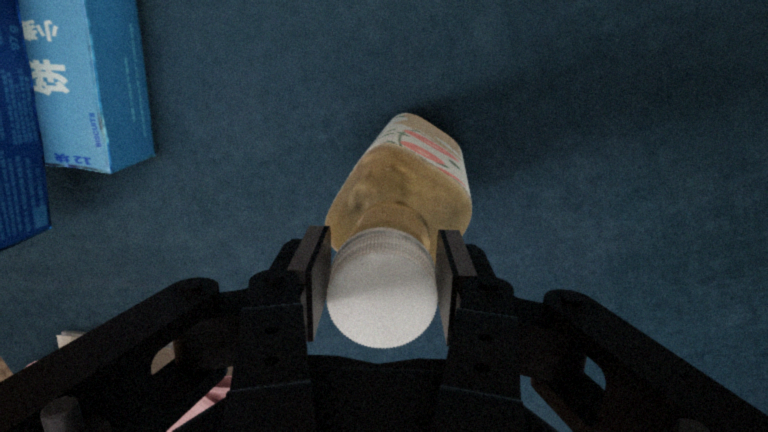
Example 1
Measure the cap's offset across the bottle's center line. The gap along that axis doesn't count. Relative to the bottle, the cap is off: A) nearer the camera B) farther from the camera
B
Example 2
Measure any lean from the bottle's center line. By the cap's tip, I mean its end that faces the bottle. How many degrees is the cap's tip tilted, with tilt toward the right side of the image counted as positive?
-6°
